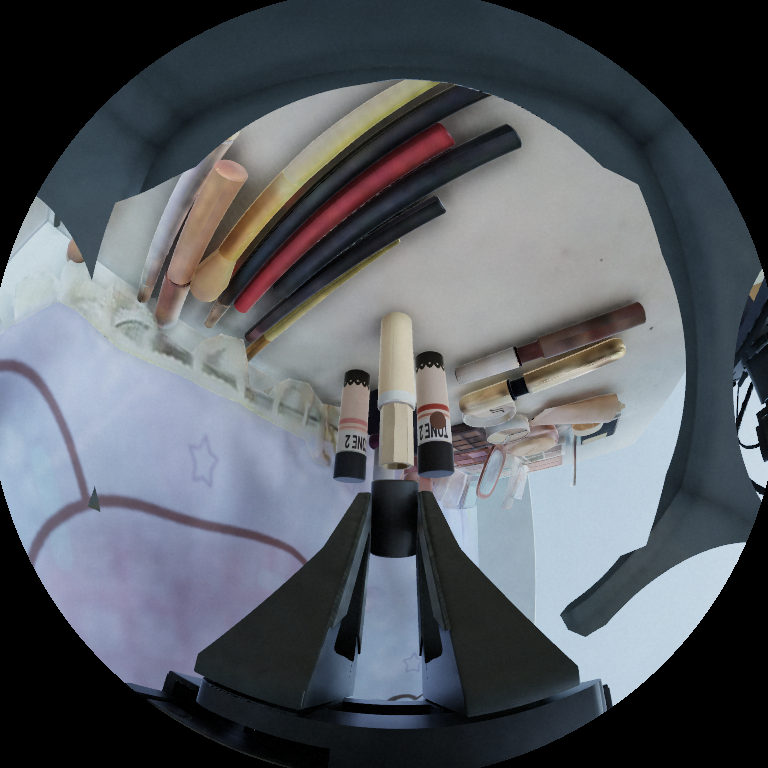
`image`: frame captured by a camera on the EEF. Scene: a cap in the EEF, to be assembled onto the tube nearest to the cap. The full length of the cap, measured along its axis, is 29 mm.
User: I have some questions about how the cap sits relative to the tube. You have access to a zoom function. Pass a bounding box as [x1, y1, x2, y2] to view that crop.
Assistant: [340, 420, 480, 560]
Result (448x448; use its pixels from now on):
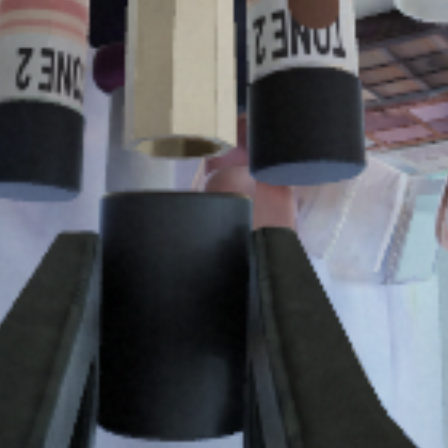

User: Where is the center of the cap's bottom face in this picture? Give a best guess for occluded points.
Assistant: x=176, y=195

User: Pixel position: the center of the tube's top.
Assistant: x=179, y=148

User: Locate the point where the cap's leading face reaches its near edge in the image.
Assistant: x=176, y=189

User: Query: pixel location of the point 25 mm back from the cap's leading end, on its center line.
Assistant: x=172, y=395

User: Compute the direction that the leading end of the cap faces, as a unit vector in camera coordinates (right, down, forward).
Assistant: [0.02, -0.91, 0.40]

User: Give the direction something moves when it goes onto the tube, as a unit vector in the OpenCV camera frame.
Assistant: [0.02, -0.85, 0.52]

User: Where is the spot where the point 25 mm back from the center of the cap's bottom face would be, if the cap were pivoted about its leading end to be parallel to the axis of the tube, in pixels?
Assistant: x=173, y=398

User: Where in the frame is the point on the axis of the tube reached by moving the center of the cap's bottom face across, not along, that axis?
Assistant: x=179, y=198

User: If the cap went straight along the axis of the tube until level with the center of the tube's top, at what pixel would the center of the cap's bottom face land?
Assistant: x=177, y=144

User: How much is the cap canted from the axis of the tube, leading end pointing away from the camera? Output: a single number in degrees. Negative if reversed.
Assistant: -7.6

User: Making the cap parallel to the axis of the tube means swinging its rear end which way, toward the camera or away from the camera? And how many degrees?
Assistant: Toward, 7.6°

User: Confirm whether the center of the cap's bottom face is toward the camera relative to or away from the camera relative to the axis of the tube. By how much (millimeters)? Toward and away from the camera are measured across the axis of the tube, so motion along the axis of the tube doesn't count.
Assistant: Toward, 2.1 mm
